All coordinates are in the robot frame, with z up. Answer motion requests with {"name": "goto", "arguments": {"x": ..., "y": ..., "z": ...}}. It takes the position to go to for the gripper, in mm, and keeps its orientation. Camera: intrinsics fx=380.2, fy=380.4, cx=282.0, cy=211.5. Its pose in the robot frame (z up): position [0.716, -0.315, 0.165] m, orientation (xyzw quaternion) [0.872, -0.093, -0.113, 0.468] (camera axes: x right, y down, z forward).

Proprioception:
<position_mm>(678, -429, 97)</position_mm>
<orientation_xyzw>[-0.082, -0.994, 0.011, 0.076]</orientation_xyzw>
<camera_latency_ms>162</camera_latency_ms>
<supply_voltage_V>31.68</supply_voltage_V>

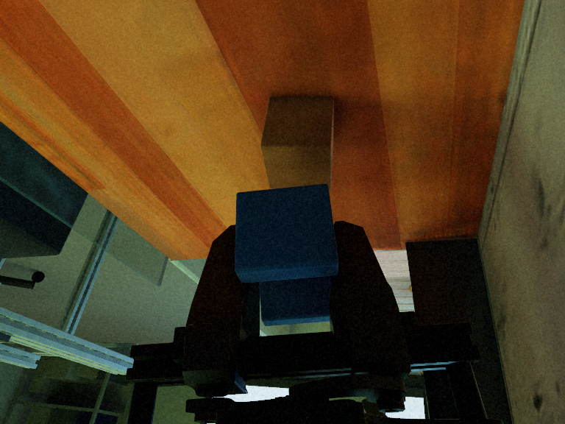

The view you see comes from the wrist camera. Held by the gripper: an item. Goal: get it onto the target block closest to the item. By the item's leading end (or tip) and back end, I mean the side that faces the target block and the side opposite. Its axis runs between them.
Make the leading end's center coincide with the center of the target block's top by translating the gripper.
{"name": "goto", "arguments": {"x": 678, "y": -430, "z": 66}}

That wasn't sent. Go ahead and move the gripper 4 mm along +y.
{"name": "goto", "arguments": {"x": 678, "y": -425, "z": 97}}
